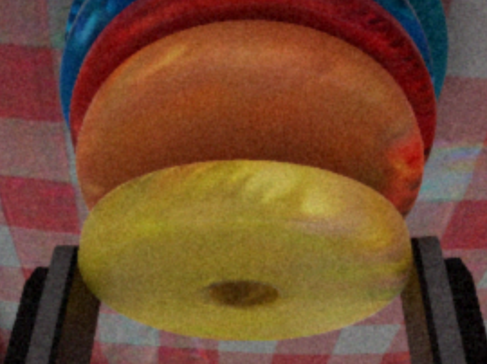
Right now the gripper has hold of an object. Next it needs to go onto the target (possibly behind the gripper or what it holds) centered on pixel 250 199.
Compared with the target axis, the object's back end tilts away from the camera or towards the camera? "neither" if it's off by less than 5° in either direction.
Away
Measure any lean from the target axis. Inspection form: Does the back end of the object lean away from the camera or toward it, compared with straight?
The back end leans 12° away from the camera.
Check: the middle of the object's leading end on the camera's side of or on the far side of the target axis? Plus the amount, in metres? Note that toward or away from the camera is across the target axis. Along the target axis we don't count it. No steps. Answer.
0.0060 m to the far side
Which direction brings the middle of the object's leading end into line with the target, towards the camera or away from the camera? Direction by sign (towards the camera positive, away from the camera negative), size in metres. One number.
0.0060
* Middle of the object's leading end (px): (245, 242)
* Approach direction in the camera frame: [-0.01, -0.55, 0.84]
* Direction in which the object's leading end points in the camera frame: [0.00, -0.70, 0.71]
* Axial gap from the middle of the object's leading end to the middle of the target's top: 0.0088 m
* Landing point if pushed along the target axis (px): (245, 214)
